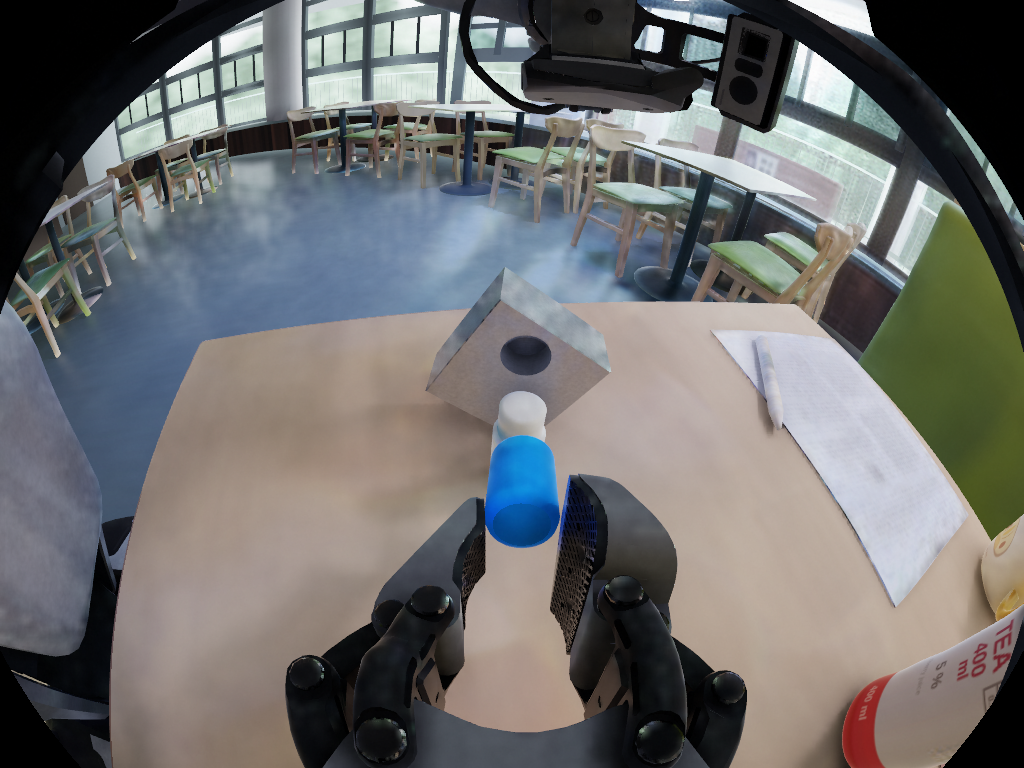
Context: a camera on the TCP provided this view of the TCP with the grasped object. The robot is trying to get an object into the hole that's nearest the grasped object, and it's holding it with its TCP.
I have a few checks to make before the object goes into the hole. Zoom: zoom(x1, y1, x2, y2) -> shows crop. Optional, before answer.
zoom(370, 260, 730, 620)
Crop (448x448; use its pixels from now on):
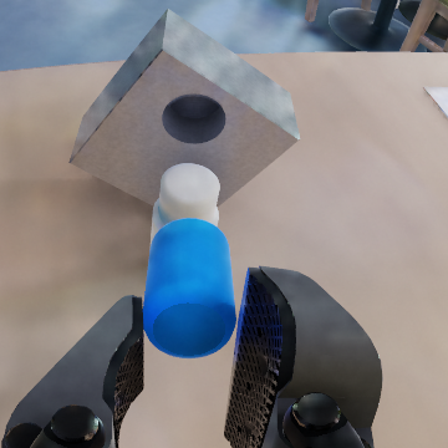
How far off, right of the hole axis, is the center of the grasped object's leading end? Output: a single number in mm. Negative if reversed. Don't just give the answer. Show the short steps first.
Leading end at (189, 252), hole at (193, 119)
Gap along the axis ≈ 62.8 mm
Pushed straight in, it lands at (194, 123)
Its miss has a component of 0.4 px right
Scale that way ≈ 2.51 px/mm
Offset = 0.4 / 2.51 = 0.2 mm
=> 0.2
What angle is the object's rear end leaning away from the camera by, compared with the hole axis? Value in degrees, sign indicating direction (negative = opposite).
-21
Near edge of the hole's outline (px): (194, 93)
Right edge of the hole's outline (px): (225, 120)
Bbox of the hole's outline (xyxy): [162, 93, 225, 143]
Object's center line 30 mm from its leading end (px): (189, 315)
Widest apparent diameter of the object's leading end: 79 px
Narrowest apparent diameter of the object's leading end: 66 px
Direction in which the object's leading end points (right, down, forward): [0.03, -0.38, 0.93]
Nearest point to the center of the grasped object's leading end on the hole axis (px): (189, 248)
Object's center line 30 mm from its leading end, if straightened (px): (186, 339)
